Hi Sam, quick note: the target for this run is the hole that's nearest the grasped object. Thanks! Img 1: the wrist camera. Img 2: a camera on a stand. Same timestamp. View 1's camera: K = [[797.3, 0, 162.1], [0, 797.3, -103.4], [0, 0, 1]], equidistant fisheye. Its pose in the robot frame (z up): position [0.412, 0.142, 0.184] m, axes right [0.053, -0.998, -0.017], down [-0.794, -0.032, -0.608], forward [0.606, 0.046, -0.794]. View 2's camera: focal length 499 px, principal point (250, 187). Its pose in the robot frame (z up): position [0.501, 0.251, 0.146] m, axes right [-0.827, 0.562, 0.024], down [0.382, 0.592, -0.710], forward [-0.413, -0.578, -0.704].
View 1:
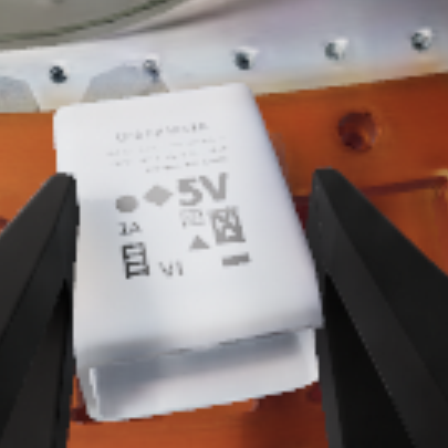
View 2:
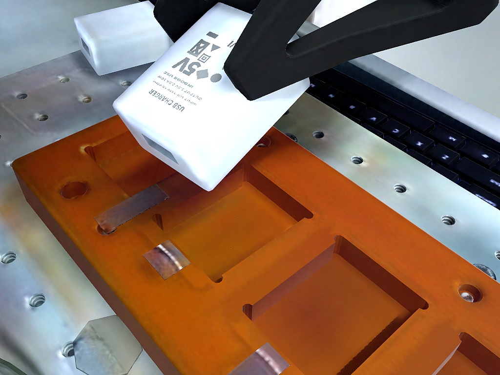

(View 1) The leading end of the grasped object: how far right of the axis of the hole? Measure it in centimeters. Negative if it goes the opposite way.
+0.49

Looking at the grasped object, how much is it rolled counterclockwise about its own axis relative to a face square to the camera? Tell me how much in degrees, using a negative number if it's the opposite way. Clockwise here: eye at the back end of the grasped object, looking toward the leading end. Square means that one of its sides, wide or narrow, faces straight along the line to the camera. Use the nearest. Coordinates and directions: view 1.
+10

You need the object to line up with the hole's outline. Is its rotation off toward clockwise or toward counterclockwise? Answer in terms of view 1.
It's off toward counterclockwise.

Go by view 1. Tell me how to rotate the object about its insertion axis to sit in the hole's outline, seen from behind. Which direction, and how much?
Clockwise, 6 degrees

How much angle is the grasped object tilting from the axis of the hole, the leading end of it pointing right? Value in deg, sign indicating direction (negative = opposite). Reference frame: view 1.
0

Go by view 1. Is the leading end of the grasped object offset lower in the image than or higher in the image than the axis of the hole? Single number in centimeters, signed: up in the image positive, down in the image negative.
-0.01

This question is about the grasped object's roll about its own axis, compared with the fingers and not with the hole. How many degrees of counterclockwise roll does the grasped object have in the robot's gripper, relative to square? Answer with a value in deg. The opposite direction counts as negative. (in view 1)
+10

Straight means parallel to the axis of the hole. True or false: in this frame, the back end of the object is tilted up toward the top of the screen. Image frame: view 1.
True
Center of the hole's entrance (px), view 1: (155, 313)
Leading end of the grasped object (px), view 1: (178, 281)
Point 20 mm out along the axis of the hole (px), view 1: (152, 299)
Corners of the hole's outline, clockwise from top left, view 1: (61, 214), (234, 201), (258, 411), (69, 424)
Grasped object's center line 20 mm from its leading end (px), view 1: (178, 215)
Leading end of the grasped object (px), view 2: (224, 119)
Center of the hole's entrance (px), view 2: (233, 216)
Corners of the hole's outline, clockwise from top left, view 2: (149, 217), (247, 161), (315, 215), (215, 285)
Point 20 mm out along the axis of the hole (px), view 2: (233, 176)
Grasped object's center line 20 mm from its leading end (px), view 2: (204, 73)
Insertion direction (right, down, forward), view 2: [-0.02, 0.71, 0.70]
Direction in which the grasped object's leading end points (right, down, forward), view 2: [0.24, 0.53, 0.81]
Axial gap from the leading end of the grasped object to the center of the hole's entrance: 4.11 cm
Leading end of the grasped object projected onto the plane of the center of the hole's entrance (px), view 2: (225, 208)
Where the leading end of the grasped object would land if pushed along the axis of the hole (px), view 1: (178, 313)
